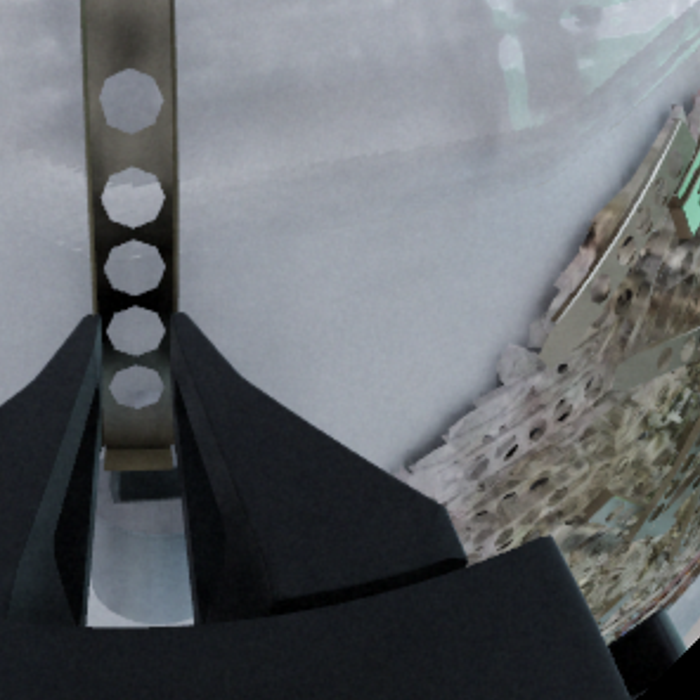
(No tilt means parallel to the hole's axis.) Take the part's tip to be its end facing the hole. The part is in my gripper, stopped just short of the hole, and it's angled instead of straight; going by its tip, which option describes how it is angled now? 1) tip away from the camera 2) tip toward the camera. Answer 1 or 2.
1
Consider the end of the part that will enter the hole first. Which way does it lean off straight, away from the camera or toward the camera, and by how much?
Away from the camera, 7°
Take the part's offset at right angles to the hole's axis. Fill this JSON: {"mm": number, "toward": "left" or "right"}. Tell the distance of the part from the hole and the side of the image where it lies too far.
{"mm": 5, "toward": "left"}
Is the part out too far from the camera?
Yes
